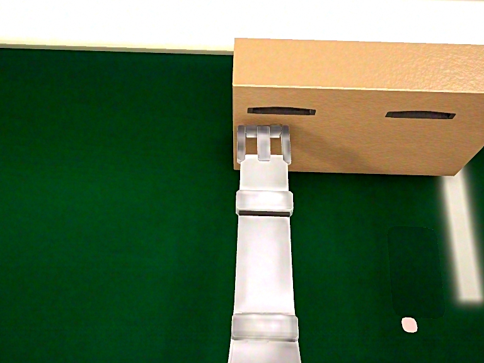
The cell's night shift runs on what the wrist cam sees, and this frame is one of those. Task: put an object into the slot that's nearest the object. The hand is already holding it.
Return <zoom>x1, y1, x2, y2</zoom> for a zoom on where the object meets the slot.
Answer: <zoom>160, 60, 420, 320</zoom>
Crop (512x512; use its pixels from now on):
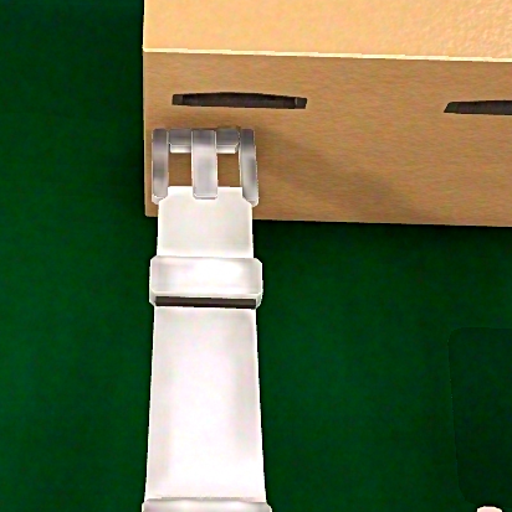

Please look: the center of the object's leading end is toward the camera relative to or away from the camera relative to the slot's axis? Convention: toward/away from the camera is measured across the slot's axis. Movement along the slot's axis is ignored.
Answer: away

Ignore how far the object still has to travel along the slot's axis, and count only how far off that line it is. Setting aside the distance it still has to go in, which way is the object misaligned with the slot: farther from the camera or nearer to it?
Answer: Farther

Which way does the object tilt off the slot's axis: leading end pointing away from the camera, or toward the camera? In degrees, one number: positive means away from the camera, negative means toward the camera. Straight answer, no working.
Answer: 10

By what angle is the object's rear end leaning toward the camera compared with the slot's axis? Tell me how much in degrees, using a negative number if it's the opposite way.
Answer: 10
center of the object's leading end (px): (204, 128)
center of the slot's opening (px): (239, 100)
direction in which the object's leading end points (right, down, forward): [0.04, -0.84, 0.55]
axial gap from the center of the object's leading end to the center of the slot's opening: 2 mm
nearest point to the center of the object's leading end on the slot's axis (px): (239, 108)
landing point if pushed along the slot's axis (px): (204, 120)
